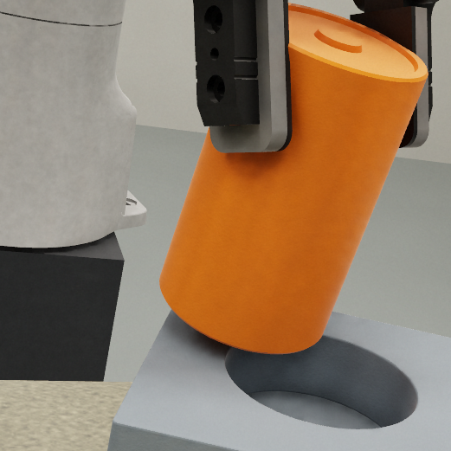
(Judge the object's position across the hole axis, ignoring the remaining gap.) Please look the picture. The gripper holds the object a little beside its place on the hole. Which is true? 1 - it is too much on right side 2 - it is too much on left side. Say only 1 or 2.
2
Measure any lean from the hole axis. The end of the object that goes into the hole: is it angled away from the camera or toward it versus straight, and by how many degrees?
Away from the camera, 6.2°
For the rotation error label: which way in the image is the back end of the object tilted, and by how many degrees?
Right, 7.7°
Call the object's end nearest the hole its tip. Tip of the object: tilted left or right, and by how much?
Left by 7.7°
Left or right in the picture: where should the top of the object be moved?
Left
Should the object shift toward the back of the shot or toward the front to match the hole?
Toward the front
